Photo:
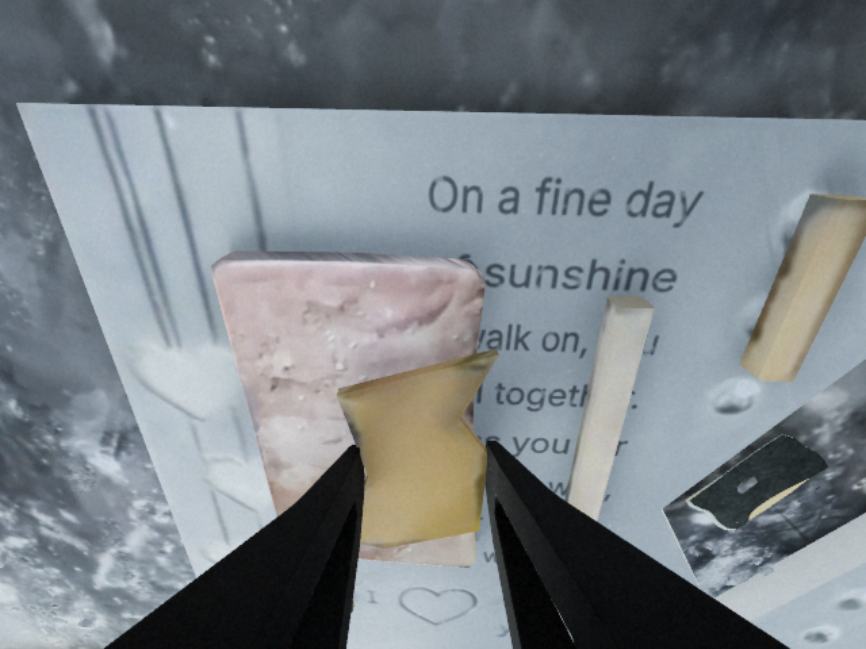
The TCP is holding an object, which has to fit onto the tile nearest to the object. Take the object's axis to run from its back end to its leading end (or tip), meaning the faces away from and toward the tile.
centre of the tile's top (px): (367, 445)
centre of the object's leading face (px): (412, 456)
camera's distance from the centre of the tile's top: 12.3 cm
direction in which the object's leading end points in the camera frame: [-0.04, -0.44, 0.90]
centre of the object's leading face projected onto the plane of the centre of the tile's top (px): (413, 446)
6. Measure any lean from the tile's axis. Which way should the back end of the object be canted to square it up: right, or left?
It should be canted left.
